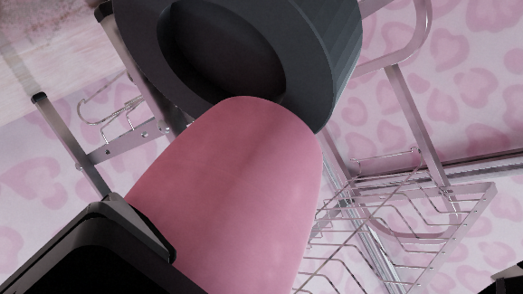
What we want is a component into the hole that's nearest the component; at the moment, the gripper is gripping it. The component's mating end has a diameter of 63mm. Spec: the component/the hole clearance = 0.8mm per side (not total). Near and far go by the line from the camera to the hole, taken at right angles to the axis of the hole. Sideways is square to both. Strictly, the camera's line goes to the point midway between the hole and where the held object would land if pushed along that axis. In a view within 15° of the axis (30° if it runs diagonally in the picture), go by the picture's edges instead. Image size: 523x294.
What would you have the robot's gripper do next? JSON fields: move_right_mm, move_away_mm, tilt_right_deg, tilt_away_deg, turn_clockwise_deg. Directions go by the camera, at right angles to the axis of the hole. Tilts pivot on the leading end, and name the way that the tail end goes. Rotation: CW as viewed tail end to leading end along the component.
{"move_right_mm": -36.6, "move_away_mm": -13.3, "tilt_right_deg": 0, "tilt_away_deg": 5, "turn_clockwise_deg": 0}

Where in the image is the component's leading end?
[267, 140]

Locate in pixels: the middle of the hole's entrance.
[220, 63]

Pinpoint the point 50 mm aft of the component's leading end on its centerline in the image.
[220, 223]

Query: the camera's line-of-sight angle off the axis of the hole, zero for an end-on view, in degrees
52.9°

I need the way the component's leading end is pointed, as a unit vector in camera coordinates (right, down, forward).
[0.38, -0.76, 0.53]

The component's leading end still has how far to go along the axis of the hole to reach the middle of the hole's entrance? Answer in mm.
12.3 mm

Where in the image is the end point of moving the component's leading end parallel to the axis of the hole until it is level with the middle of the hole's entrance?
[277, 121]

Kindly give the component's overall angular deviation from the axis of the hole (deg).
4.7°
